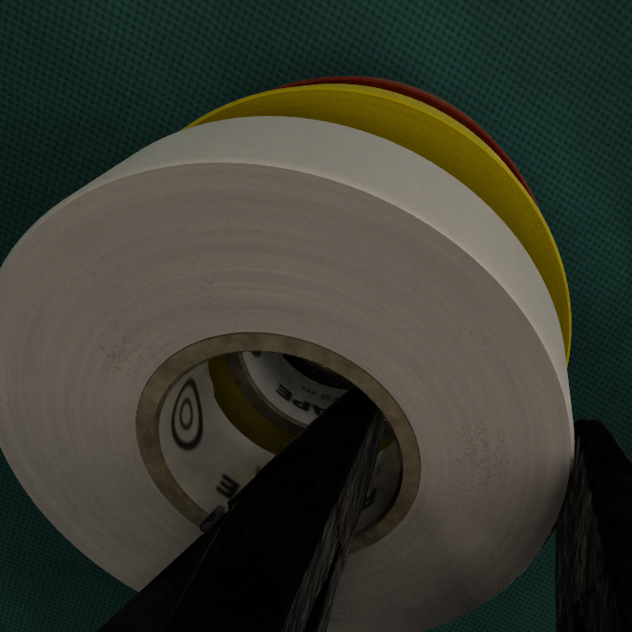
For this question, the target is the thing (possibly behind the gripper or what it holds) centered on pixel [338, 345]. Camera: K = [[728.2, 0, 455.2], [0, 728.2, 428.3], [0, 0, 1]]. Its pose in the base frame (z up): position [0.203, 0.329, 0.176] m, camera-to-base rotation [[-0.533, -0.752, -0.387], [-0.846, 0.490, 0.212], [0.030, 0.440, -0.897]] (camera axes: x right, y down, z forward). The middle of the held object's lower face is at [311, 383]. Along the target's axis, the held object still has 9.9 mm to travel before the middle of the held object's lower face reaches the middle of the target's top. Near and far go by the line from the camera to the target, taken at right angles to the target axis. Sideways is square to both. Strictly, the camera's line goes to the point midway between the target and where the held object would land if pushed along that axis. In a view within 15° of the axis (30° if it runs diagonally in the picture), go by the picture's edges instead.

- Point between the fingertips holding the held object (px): [478, 408]
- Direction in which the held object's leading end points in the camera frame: [0.06, -0.58, 0.81]
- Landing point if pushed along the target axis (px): [320, 360]
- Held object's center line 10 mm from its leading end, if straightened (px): [300, 410]
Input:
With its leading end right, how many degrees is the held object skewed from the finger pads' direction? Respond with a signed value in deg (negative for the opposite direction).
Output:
0
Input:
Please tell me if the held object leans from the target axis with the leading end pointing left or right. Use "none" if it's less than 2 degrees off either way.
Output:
none
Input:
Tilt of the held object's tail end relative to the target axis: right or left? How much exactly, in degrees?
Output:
1 degree left
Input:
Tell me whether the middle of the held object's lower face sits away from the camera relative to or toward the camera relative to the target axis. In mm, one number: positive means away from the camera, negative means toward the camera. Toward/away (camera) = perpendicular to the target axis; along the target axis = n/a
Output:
+3.6
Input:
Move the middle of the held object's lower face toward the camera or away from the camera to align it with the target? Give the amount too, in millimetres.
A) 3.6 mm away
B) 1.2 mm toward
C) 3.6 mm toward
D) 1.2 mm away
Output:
C
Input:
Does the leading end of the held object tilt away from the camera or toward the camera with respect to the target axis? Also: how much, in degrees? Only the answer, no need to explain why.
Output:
11 degrees toward
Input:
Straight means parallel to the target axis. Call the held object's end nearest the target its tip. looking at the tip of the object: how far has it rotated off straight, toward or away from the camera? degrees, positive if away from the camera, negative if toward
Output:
-11°
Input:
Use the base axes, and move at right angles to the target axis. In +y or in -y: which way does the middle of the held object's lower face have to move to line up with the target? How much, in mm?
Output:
4.0 mm -y
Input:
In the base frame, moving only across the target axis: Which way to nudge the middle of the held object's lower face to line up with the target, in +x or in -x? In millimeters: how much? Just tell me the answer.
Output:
0.5 mm +x
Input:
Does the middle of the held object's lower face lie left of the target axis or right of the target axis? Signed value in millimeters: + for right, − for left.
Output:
-1.9
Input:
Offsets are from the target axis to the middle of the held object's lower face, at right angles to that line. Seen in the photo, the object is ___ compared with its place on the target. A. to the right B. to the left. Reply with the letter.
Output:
B
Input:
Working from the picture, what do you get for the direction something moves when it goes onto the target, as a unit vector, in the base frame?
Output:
[0.00, 0.00, -1.00]
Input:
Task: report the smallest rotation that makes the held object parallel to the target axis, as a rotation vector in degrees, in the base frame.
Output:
[10, 5, 0]
